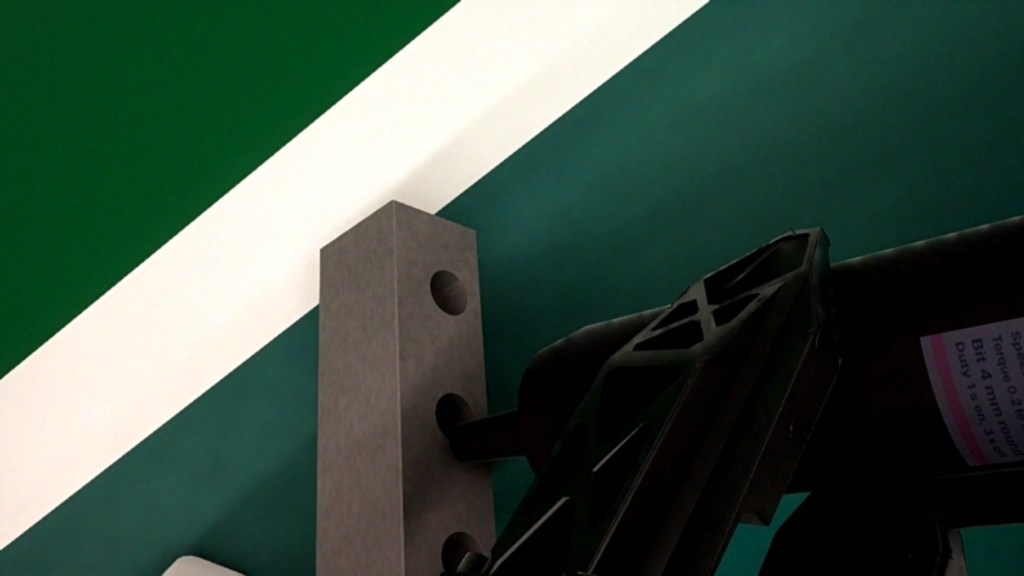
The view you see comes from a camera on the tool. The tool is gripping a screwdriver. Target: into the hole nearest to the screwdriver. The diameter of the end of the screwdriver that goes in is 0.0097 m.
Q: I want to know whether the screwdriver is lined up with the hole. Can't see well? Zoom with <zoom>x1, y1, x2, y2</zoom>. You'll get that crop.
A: <zoom>390, 340, 600, 550</zoom>
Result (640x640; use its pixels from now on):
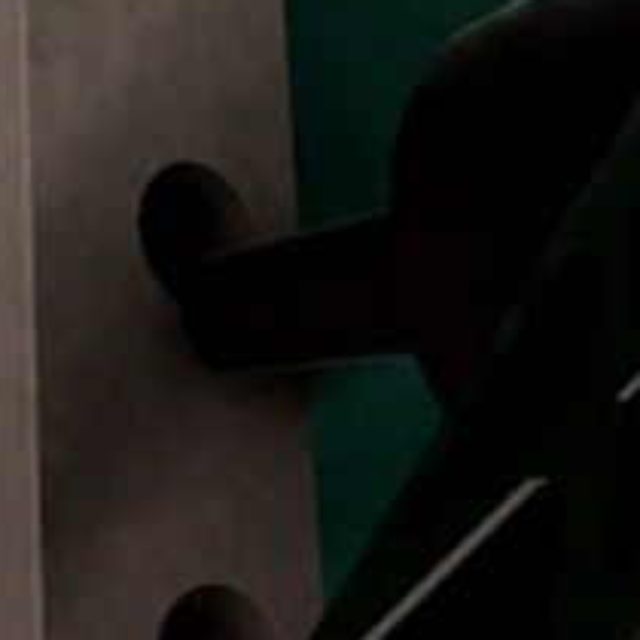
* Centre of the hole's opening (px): [199, 237]
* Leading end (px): [222, 314]
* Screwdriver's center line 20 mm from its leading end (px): [455, 272]
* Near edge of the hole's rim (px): [145, 258]
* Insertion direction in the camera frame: [-0.68, 0.36, 0.64]
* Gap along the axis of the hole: 1.4 mm
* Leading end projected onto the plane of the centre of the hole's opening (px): [209, 319]
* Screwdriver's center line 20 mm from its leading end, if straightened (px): [429, 234]
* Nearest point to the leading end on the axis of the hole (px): [212, 231]

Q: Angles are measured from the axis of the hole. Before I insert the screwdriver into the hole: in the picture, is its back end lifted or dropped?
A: Dropped

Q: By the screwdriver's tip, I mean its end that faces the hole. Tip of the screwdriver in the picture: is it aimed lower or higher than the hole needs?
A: higher

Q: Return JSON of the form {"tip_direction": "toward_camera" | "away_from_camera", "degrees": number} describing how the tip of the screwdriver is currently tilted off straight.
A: {"tip_direction": "toward_camera", "degrees": 3}

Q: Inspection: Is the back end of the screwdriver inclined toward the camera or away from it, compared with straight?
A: The back end is inclined 3° away from the camera.

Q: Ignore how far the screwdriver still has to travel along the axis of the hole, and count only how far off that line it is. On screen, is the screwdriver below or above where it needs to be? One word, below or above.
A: below
